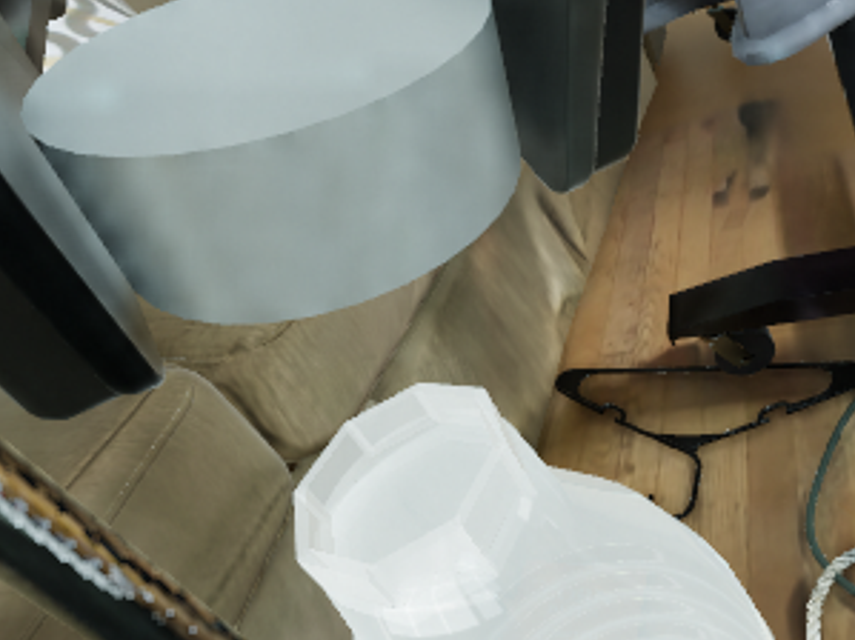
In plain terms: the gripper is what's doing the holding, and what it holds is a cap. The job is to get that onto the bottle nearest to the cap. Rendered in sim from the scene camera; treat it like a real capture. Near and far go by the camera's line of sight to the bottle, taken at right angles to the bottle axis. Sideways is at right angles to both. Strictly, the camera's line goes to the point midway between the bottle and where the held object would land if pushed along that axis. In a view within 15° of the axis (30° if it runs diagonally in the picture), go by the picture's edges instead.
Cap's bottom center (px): x=329, y=187
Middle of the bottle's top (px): x=397, y=468
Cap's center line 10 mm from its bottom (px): x=280, y=64
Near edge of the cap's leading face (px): x=405, y=284
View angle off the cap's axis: 61 degrees
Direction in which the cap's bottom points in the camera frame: [0.11, 0.77, 0.63]
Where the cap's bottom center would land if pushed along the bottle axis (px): x=497, y=453
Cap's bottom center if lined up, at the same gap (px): x=207, y=220
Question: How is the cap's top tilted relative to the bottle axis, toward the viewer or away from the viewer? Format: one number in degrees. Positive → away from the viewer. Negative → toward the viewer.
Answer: -10
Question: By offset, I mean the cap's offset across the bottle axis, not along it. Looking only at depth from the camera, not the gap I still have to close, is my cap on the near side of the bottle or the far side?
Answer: It's on the near side.
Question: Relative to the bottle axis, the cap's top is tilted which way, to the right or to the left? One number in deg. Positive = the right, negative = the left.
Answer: +8
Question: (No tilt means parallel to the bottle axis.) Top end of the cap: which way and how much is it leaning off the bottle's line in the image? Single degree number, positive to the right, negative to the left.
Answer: 8°
